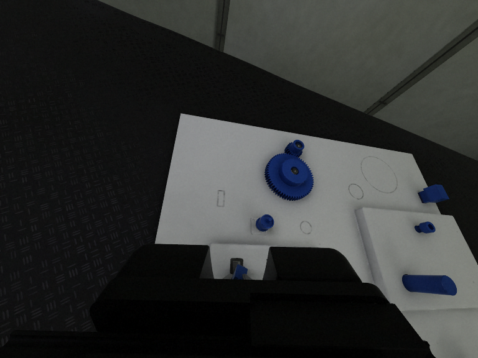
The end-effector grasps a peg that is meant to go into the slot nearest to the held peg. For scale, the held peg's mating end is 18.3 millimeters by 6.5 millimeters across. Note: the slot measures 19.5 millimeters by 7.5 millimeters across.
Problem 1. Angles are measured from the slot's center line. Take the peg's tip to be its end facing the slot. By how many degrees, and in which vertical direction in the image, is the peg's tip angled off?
14° up
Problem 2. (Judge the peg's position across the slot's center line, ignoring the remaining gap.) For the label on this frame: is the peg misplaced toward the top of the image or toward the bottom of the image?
Bottom
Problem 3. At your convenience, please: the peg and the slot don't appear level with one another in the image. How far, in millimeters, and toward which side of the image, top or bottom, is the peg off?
Toward the bottom, 2.2 mm
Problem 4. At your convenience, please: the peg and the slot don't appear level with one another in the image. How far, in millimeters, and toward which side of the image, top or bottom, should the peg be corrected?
Toward the top, 2.2 mm
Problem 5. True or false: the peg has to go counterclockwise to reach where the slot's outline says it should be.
True.
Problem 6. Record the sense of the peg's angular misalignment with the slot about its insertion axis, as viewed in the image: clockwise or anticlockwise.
clockwise
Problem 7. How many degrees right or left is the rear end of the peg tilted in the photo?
13° left.
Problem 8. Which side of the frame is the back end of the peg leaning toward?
Left
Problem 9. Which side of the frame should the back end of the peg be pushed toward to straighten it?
Right
